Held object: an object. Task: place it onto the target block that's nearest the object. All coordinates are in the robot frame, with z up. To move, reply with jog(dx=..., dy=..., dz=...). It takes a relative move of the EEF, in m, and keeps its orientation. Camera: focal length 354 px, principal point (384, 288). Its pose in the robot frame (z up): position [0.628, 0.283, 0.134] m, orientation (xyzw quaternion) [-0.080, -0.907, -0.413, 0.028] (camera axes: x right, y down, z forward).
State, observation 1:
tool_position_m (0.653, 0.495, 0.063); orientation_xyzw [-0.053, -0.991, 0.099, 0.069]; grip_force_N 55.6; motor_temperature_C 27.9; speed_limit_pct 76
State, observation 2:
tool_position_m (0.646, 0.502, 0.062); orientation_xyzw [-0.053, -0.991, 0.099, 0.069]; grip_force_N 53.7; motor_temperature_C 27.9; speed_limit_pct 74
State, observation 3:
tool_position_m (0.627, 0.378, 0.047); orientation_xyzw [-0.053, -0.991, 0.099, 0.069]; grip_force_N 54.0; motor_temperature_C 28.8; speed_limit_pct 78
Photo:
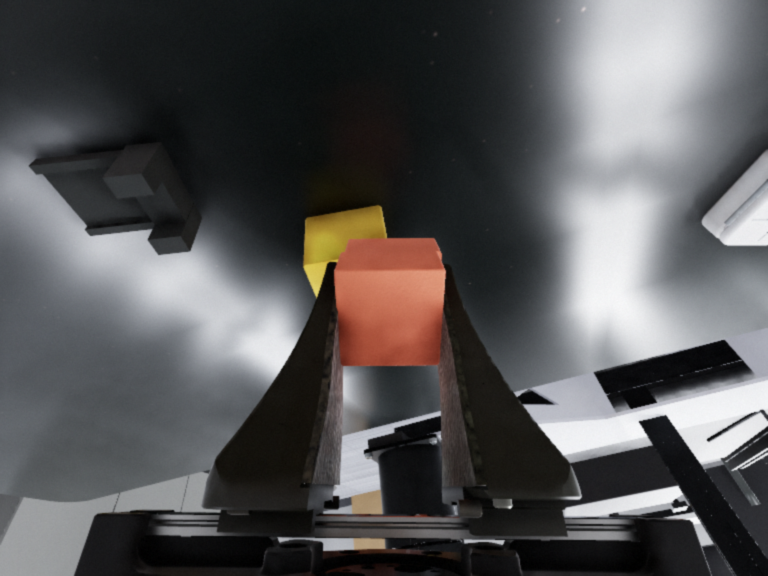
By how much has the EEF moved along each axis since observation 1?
(-0.026, -0.117, -0.016)
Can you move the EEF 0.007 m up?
jog(dx=0.000, dy=0.000, dz=0.007)
